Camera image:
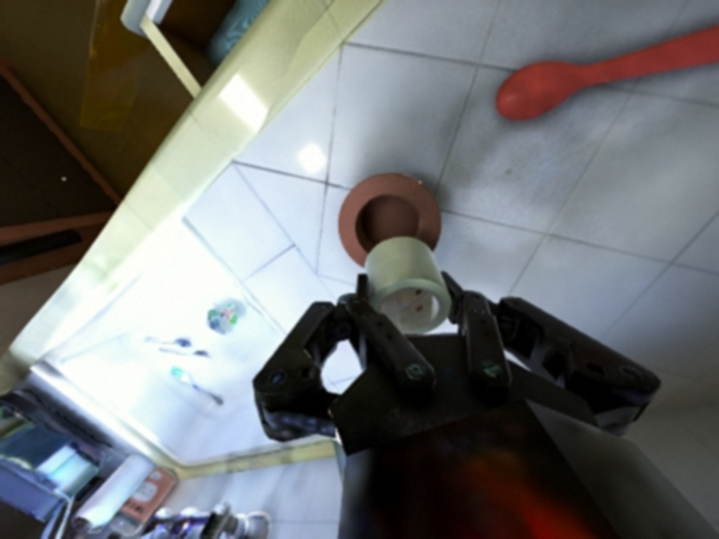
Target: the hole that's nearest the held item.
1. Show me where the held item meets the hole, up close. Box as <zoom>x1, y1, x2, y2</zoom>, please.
<zoom>320, 190, 490, 360</zoom>
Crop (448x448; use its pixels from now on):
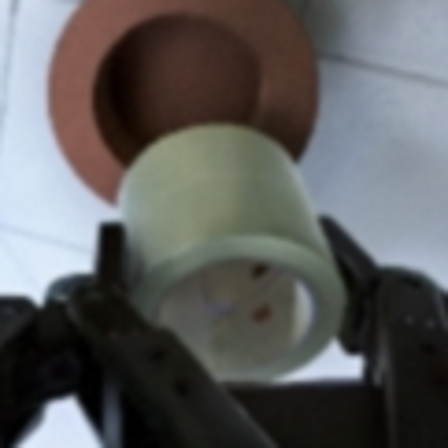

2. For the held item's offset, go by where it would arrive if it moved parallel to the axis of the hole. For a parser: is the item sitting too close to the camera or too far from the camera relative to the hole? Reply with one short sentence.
It is too far from the camera.

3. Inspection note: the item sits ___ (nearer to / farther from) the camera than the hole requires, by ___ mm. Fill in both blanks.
Farther from, 24 mm

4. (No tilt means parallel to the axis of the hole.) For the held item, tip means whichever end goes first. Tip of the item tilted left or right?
Left

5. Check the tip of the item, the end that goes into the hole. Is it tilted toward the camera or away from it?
Toward the camera

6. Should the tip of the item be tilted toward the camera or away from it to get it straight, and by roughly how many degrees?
Away from the camera, 12.4°

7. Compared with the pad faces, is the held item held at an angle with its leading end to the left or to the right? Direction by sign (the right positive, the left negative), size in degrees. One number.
0.4

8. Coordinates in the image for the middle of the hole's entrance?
[176, 104]

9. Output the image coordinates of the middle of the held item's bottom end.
[207, 203]

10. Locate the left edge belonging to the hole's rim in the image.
[91, 92]

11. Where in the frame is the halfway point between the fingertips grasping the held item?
[211, 245]

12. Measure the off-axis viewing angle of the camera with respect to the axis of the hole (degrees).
14.8°

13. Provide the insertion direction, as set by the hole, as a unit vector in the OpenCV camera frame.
[0.19, -0.41, 0.89]

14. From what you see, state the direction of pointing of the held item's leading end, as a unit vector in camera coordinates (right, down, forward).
[0.01, -0.62, 0.79]

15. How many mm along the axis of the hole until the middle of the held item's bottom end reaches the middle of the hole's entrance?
Hard to tell from nearly end-on: roughly 9 to 30 mm. A side view would help.

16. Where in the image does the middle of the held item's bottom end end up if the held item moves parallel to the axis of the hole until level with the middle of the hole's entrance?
[209, 178]

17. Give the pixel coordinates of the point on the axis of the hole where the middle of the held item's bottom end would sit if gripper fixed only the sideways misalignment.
[171, 122]
